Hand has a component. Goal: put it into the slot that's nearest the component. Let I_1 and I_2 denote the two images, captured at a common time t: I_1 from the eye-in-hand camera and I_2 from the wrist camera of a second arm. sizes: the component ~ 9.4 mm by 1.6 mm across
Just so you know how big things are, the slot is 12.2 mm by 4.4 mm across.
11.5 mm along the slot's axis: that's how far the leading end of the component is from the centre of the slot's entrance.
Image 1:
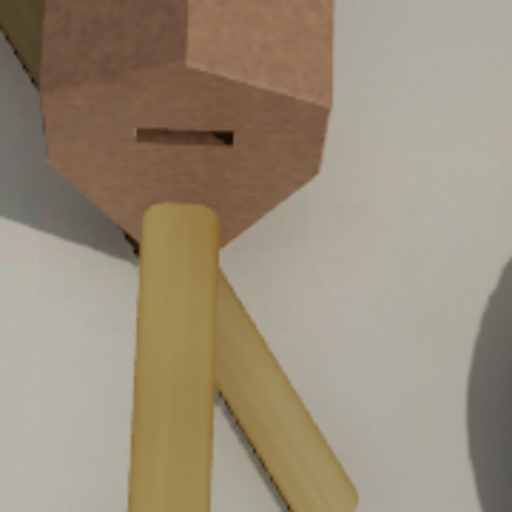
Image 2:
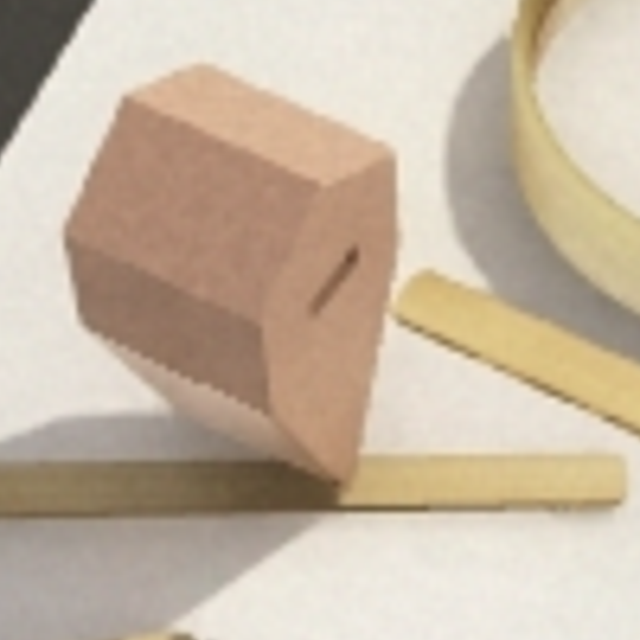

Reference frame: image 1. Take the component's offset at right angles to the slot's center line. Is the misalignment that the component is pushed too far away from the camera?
No
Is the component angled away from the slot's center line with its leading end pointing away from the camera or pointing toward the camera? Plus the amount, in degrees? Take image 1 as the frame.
0.2° toward
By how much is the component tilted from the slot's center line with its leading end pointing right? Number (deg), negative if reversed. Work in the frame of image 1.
0.0
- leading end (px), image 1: [181, 206]
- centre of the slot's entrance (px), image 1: [184, 137]
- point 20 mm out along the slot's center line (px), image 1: [178, 287]
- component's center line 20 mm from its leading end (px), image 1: [174, 364]
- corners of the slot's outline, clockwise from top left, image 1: [135, 128], [233, 131], [232, 146], [135, 142]
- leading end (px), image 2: [402, 291]
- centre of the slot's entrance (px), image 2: [333, 283]
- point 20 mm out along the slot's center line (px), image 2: [456, 340]
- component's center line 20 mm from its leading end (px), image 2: [528, 349]
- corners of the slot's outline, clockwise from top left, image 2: [355, 243], [357, 263], [311, 323], [309, 303]
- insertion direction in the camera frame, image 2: [-0.85, -0.45, 0.27]
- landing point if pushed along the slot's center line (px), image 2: [331, 258]
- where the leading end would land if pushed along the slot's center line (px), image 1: [184, 119]
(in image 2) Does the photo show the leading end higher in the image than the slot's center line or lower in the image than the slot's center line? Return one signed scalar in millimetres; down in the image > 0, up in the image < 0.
-2.9
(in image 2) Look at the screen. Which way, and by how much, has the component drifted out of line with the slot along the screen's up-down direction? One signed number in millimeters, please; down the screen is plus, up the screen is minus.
-2.9 mm
